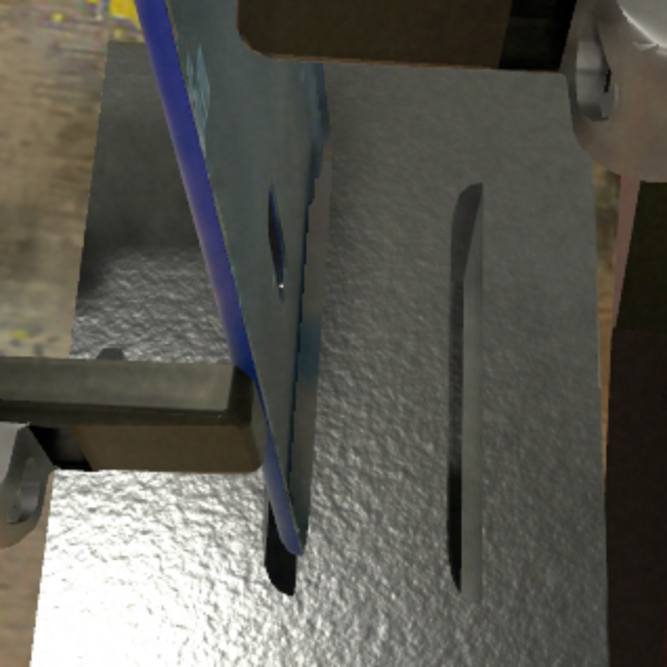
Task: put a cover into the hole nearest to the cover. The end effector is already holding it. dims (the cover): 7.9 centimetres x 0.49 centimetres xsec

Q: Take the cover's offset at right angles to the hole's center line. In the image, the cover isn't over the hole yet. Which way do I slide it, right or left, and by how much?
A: Left, 3 mm

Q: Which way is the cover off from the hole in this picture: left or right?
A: right

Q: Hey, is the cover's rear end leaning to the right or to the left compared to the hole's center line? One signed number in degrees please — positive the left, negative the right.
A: 5

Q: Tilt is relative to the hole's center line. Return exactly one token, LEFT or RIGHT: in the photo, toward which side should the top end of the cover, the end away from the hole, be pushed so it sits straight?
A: RIGHT

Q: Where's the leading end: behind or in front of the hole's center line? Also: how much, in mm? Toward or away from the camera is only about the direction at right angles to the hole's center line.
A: 3 mm behind

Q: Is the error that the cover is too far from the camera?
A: Yes
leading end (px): (307, 346)
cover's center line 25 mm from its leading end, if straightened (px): (311, 273)

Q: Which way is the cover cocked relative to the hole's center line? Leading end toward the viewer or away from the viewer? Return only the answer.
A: away

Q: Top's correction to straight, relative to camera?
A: 2° away from the camera.
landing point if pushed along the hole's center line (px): (307, 354)
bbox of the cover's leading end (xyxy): [285, 169, 331, 545]
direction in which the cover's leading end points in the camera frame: [0.00, 0.42, 0.91]
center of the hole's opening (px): (289, 370)

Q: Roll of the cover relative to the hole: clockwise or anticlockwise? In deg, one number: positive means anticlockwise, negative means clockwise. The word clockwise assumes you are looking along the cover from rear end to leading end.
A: -1

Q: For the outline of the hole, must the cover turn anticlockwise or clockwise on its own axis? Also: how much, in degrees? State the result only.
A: 1 degree anticlockwise
